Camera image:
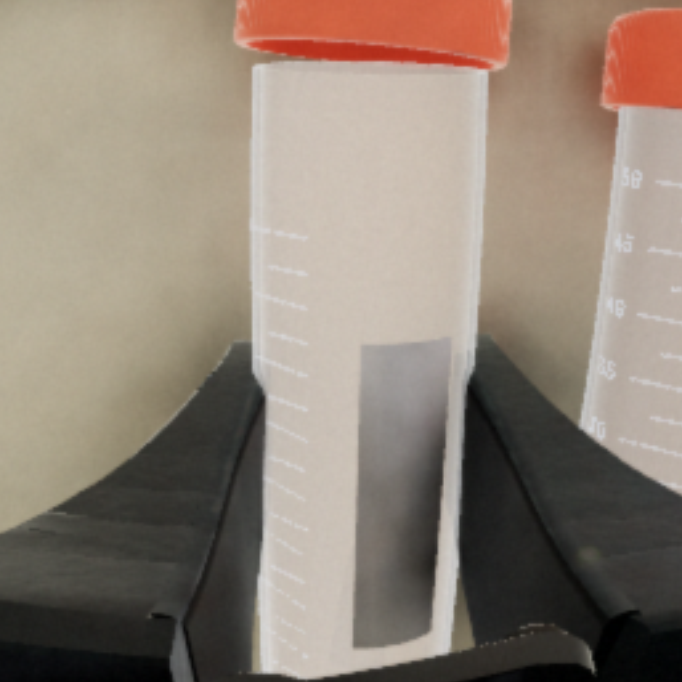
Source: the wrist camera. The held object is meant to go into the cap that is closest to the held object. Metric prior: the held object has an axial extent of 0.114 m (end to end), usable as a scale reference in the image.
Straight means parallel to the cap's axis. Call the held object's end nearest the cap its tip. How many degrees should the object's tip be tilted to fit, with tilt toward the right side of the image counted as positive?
4°
